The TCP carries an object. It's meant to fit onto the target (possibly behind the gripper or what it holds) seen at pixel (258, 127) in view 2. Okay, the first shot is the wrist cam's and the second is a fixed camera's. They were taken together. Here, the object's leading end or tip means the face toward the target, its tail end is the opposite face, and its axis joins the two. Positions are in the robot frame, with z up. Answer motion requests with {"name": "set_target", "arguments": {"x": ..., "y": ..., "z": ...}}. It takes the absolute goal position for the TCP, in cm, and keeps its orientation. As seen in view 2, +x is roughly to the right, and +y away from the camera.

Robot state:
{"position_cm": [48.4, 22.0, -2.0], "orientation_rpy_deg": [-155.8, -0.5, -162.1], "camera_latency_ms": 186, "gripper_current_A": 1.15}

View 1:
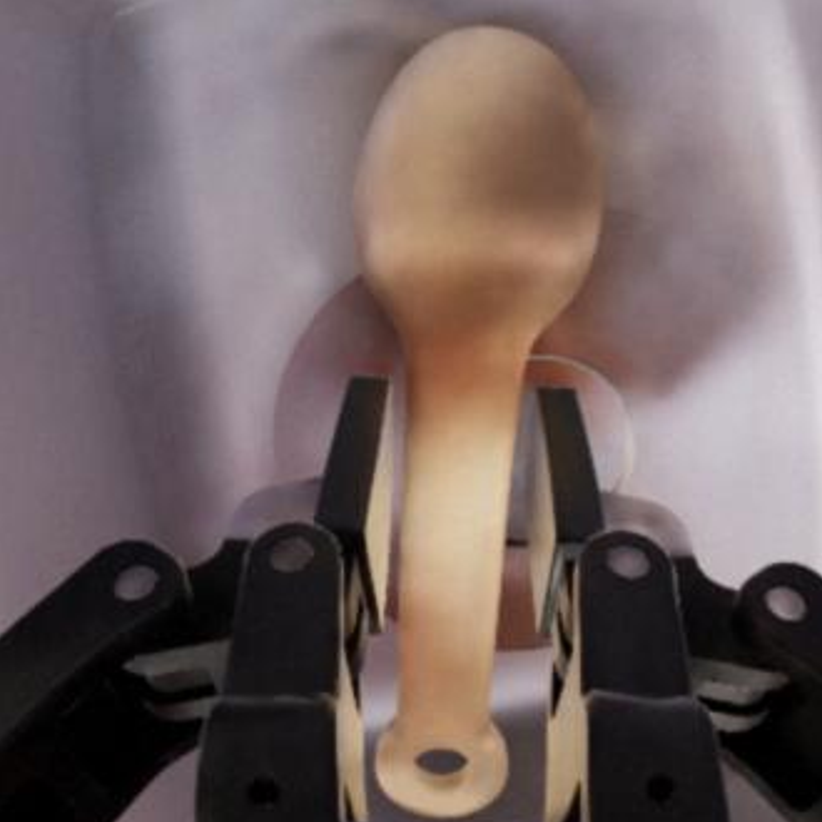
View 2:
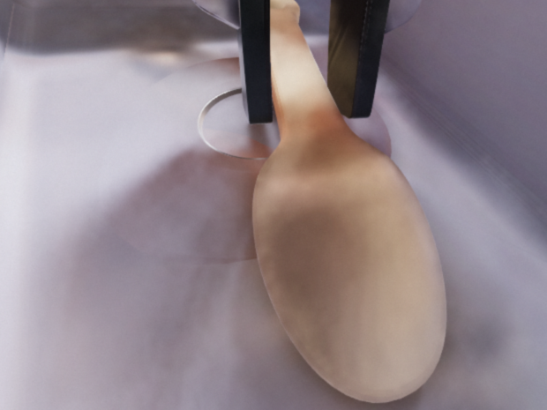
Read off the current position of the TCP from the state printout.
[48.4, 22.0, -2.0]
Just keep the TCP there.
{"name": "set_target", "arguments": {"x": 48.4, "y": 22.0, "z": -2.0}}
